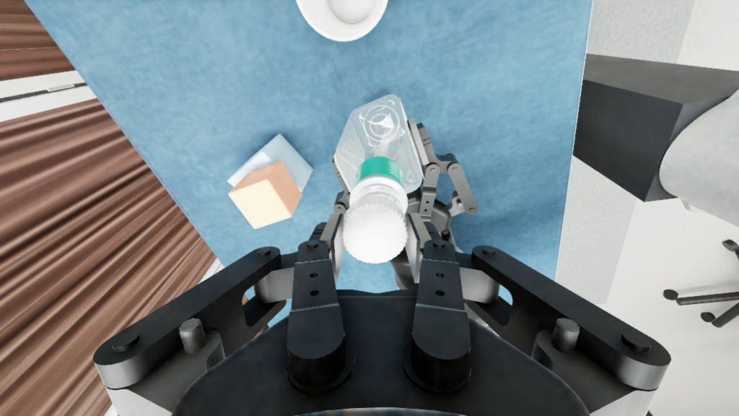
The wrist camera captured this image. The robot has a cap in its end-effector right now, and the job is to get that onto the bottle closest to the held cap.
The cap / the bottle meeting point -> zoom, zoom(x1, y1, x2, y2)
zoom(340, 160, 450, 270)
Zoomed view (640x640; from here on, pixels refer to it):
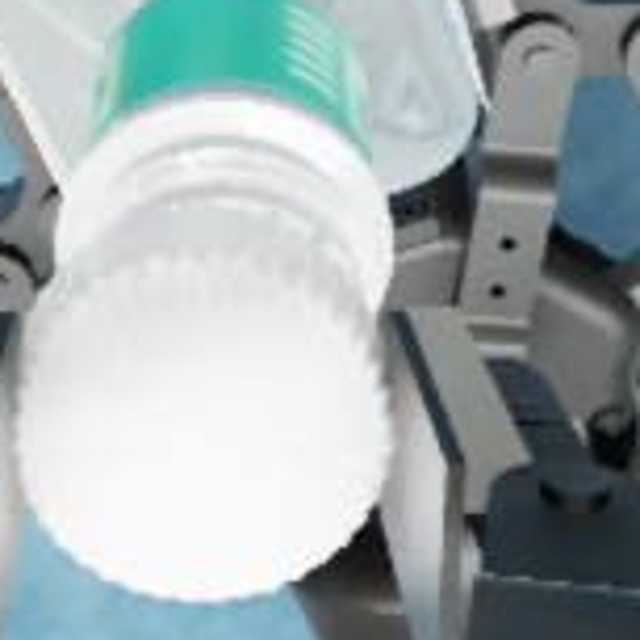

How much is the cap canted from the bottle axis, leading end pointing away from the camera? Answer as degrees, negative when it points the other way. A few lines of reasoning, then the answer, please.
Leading end at [200, 376]
10 mm back along its center line: [200, 419]
If it were straight, that would be at [198, 439]
The difference has a component of 18.3 px closer to the camera
At about 8.36 px/mm, that's 18.3 / 8.36 = 2.2 mm
Its rear end leans asin(2.2 / 10) = 13° that way, so its leading end points farther from the camera
Answer: +13

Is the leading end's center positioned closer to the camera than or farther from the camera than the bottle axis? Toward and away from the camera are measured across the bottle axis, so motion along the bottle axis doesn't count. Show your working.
Leading end at [200, 376], bottle at [220, 326]
Gap along the axis ≈ 6.6 mm
Pushed straight on, it lands at [202, 338]
Its miss has a component of 13.0 px farther from the camera
Scale that way ≈ 7.98 px/mm
Offset = 13.0 / 7.98 = 1.6 mm
Answer: farther

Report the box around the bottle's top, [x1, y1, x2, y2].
[75, 199, 368, 440]

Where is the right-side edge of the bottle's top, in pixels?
[369, 330]

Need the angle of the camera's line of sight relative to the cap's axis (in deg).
24

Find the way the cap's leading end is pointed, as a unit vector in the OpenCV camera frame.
[0.02, -0.35, 0.94]
